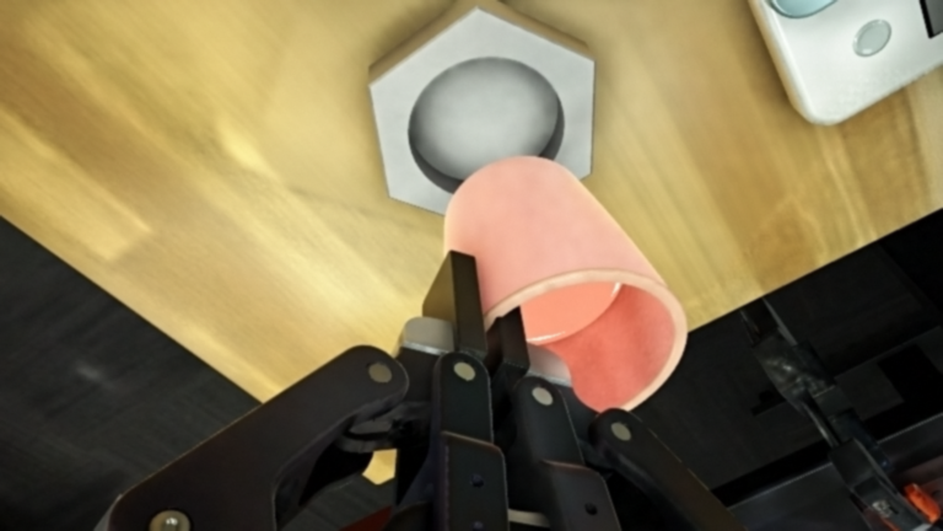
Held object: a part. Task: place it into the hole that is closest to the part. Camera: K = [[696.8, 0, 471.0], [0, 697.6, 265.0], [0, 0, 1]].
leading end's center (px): [513, 215]
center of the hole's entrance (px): [486, 132]
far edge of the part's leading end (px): [525, 265]
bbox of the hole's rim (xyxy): [408, 57, 564, 198]
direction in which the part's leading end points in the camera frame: [-0.18, -0.64, 0.74]
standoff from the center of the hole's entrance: 2.90 cm
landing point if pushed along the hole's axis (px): [502, 170]
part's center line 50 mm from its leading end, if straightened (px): [539, 317]
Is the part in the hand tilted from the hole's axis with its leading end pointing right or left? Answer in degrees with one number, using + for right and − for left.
-5
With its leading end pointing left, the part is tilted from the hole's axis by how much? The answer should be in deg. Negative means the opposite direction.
+5
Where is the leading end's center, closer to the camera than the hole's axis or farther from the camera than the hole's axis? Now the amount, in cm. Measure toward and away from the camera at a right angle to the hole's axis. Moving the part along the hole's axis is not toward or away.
farther, 1.64 cm
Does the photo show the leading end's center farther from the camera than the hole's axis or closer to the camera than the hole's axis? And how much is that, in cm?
farther, 1.64 cm
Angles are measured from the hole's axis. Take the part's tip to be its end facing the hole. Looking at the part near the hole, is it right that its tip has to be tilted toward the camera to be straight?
No
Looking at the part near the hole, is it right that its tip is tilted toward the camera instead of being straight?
Yes
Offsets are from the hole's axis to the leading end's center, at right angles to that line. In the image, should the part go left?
Yes
